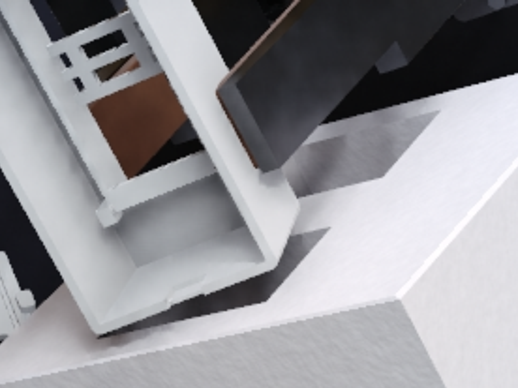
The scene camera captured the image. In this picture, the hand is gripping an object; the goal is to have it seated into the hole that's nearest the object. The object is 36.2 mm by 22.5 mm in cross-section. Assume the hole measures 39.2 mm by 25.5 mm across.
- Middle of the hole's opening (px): [216, 282]
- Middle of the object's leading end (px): [203, 273]
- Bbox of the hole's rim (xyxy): [95, 224, 337, 339]
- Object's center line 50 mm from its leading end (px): [64, 17]
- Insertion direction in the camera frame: [0.45, 0.83, 0.32]
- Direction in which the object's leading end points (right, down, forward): [0.45, 0.83, 0.31]
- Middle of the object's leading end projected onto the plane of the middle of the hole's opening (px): [214, 292]
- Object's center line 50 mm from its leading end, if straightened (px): [66, 17]
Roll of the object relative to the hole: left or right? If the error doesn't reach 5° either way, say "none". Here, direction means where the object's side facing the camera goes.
Right
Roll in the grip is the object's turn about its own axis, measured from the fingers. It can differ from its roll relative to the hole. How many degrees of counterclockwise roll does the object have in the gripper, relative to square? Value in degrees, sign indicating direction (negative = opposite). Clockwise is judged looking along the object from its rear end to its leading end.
11
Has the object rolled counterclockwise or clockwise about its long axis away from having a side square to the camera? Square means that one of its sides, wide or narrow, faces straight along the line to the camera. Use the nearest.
Clockwise
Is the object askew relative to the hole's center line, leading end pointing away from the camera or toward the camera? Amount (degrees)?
Toward, 1°
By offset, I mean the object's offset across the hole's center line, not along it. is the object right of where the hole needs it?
no
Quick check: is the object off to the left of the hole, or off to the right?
It's off to the left.
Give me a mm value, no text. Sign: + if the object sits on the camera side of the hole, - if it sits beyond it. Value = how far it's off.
4.4
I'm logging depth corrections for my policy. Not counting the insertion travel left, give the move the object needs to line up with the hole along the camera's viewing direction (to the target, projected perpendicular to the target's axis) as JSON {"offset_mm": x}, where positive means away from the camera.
{"offset_mm": 4.4}
